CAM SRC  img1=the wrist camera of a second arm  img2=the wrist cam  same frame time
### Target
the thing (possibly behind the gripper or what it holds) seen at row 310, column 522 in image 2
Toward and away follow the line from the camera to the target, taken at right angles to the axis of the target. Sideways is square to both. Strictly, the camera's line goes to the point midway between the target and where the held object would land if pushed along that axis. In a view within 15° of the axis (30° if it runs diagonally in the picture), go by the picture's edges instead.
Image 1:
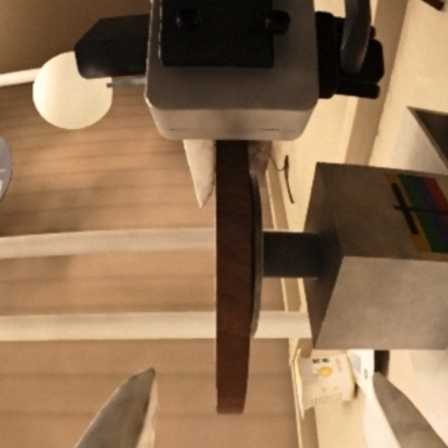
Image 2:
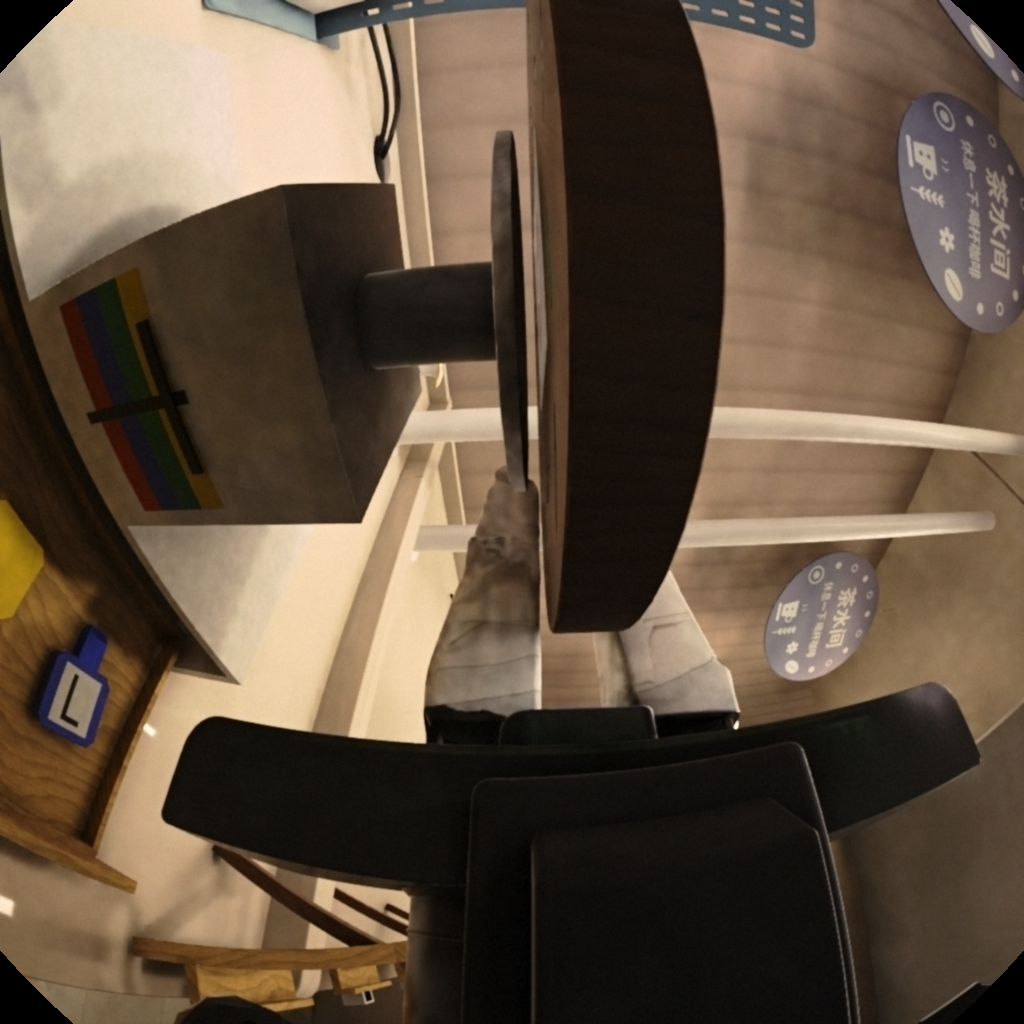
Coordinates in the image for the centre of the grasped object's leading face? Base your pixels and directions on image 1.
(239, 261)
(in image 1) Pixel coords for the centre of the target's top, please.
(246, 254)
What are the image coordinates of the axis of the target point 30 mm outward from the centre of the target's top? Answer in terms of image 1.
(181, 254)
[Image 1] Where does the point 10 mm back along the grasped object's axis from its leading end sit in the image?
(217, 261)
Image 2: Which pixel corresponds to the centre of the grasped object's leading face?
(538, 282)
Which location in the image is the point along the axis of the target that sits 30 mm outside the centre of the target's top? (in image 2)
(660, 311)
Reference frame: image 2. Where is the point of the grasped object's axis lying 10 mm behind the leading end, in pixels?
(587, 282)
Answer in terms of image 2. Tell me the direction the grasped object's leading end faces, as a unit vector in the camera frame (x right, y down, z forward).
[-1.00, 0.02, 0.04]
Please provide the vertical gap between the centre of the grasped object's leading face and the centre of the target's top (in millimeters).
3.6
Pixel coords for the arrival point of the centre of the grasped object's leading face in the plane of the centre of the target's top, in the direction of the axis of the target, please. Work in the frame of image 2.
(521, 282)
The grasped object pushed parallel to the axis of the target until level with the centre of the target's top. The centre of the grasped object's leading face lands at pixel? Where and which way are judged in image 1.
(247, 261)
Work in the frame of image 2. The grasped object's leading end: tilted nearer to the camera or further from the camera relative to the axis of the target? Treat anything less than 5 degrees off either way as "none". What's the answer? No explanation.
none
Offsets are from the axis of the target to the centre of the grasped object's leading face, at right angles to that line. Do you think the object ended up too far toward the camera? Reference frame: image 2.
Yes
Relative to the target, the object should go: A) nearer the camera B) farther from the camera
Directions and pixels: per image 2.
B
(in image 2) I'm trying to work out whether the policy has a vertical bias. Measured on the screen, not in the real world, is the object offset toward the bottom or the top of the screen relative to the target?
Top
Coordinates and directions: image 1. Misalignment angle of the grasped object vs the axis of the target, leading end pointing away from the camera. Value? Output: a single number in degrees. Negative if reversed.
-1
